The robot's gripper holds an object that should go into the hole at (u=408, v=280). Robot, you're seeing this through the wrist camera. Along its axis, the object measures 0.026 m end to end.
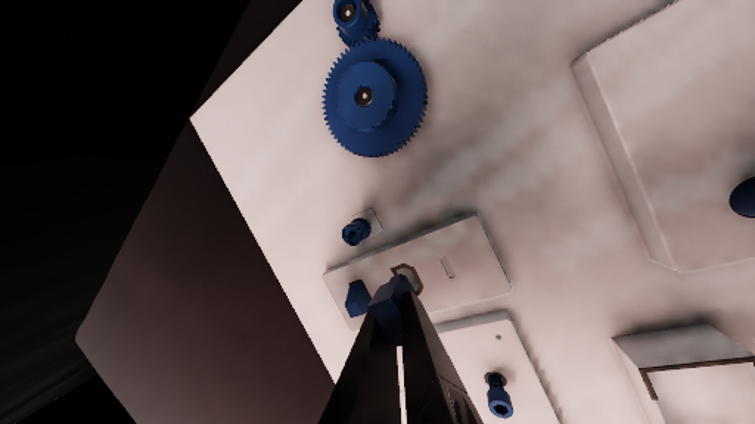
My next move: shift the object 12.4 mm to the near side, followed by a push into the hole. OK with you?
Not yet. That move goes the wrong way. Move the object 12.4 mm to the far side. Then push it straight in.
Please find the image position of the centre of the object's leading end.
(405, 288)
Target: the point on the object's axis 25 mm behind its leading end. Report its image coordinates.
(392, 321)
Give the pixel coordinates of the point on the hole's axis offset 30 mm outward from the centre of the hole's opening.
(398, 309)
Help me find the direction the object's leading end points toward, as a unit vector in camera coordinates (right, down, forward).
[0.32, -0.23, 0.92]
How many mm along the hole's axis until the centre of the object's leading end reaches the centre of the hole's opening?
28.4 mm
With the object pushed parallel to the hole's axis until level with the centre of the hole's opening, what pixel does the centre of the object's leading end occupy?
(413, 264)
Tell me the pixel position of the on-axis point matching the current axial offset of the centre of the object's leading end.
(398, 307)
